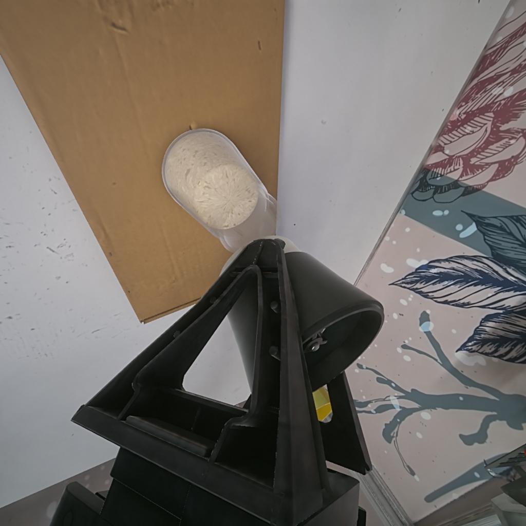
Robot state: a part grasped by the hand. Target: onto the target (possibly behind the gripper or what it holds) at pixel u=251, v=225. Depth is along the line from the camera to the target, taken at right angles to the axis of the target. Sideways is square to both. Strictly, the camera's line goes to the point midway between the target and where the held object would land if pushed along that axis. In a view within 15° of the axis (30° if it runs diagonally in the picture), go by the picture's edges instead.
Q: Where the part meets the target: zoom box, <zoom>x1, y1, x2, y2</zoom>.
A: <zoom>110, 130, 400, 420</zoom>
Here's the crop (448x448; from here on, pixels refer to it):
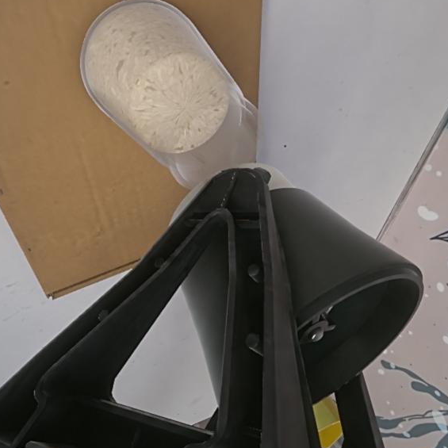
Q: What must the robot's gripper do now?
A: Move the part 13.3 mm right and 4.5 mm towards the camera. Then push it straight on.
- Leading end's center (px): (230, 220)
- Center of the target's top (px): (219, 147)
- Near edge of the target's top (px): (191, 112)
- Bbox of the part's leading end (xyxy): [166, 162, 288, 270]
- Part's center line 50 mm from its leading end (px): (319, 339)
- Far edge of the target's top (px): (241, 177)
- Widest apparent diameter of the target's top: 108 px
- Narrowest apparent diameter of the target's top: 80 px
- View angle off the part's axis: 52 deg
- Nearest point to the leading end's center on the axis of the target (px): (255, 188)
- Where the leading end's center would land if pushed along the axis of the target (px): (197, 177)
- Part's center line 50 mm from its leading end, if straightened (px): (320, 337)
